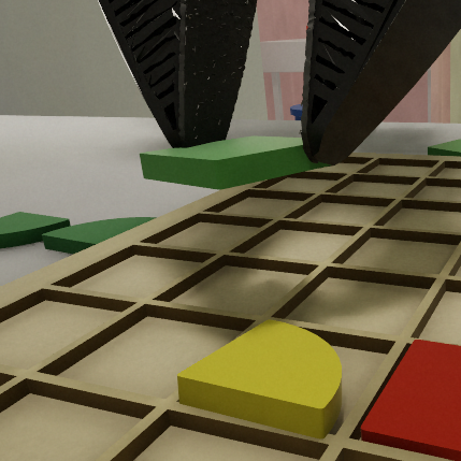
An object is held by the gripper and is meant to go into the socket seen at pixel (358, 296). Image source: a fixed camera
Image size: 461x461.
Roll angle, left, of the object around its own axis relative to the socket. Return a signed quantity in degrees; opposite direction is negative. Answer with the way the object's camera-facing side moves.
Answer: +22
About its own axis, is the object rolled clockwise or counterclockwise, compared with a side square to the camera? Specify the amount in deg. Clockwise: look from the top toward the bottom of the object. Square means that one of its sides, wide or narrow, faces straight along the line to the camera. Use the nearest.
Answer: counterclockwise, 34°
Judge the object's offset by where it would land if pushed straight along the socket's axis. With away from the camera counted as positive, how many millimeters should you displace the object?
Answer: 3 mm
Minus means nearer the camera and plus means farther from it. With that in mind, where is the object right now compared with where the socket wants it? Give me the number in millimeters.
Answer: -3 mm
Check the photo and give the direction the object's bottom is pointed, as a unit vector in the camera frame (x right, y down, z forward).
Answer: [0.06, 0.96, 0.26]
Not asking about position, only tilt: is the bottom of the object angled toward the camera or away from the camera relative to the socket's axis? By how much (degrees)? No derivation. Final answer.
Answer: toward, 4°
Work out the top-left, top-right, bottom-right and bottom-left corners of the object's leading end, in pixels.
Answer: (142, 178), (255, 157), (337, 164), (220, 190)
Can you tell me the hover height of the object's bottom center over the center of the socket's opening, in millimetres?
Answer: 31 mm
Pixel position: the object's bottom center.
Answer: (240, 171)
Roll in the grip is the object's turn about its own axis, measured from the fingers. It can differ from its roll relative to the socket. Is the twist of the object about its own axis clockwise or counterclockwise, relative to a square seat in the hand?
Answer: clockwise
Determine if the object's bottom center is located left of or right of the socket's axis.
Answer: left
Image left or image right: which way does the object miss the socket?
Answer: Image left
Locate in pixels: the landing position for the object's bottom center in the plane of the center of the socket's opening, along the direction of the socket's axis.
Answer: (257, 313)
